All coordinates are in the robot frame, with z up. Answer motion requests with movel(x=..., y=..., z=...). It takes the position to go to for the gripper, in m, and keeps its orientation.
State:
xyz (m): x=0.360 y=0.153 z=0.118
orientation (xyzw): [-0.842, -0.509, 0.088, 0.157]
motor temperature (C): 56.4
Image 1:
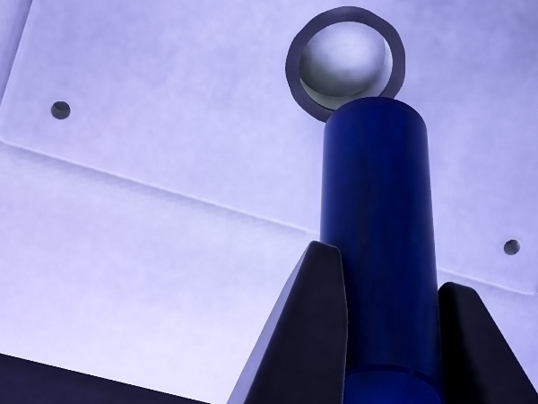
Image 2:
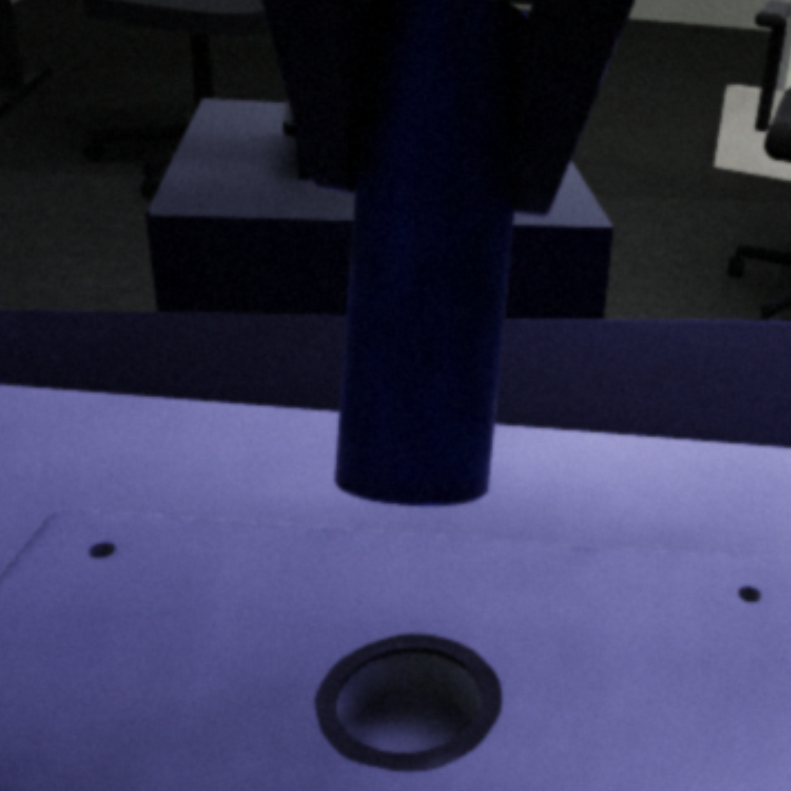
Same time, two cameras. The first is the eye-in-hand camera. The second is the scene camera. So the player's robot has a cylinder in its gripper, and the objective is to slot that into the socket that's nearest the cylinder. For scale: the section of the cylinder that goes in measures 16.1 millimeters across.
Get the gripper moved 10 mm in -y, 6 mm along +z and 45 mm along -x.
movel(x=0.315, y=0.143, z=0.124)
